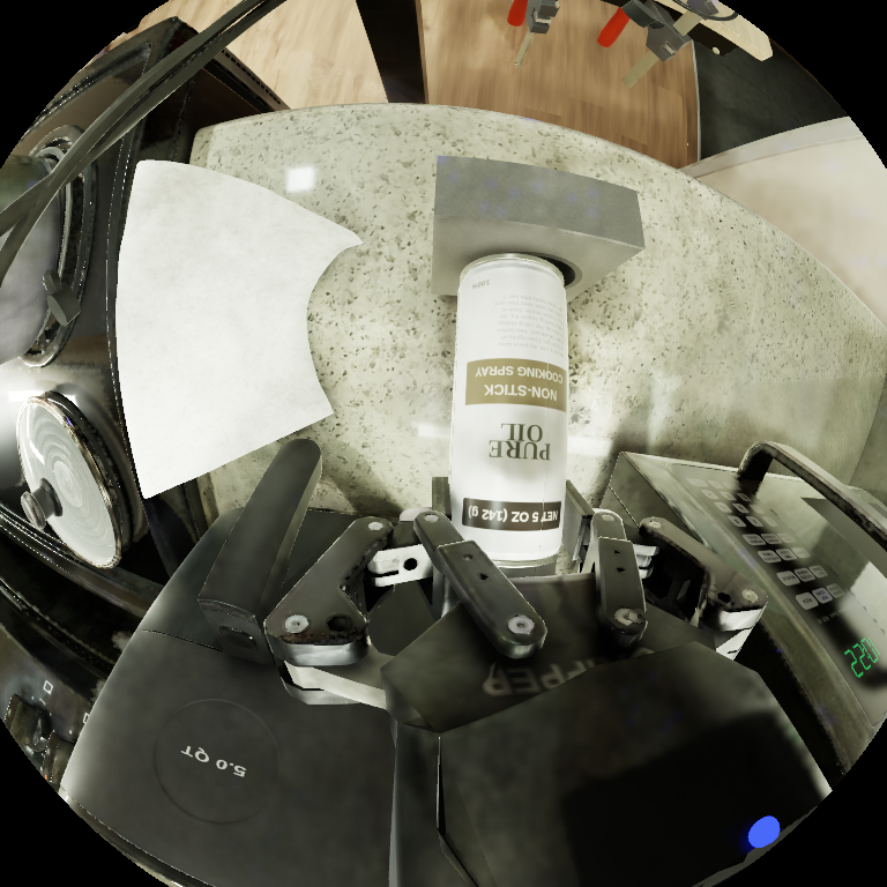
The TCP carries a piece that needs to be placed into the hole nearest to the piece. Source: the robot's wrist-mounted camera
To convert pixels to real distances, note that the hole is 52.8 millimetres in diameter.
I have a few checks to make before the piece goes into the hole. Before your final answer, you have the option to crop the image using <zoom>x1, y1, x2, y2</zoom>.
<zoom>180, 150, 680, 650</zoom>
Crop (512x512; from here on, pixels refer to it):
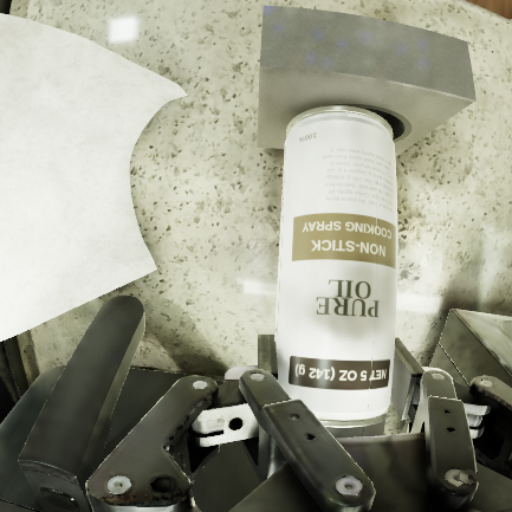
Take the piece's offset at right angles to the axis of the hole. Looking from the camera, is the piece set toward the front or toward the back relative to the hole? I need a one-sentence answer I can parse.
It is set toward the front.
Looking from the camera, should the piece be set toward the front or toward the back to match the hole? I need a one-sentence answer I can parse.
It should be set toward the back.
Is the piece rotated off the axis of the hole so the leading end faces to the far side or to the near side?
far side
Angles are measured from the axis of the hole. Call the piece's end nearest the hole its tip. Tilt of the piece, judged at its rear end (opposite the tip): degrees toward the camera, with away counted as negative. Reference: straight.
9°
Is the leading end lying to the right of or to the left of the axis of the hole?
left
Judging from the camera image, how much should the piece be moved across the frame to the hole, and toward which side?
6.3 mm toward the right
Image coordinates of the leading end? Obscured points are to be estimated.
[339, 133]
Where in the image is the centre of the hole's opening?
[352, 128]
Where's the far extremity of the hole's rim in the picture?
[351, 145]
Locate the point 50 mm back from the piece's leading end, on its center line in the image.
[338, 232]
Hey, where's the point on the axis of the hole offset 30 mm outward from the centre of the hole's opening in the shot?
[352, 185]
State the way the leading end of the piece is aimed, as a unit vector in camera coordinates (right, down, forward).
[0.06, -1.00, 0.05]
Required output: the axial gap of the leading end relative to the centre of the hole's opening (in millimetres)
5.6 mm
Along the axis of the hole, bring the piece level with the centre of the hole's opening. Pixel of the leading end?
[339, 123]
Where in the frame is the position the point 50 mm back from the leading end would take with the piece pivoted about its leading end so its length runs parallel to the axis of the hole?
[337, 235]
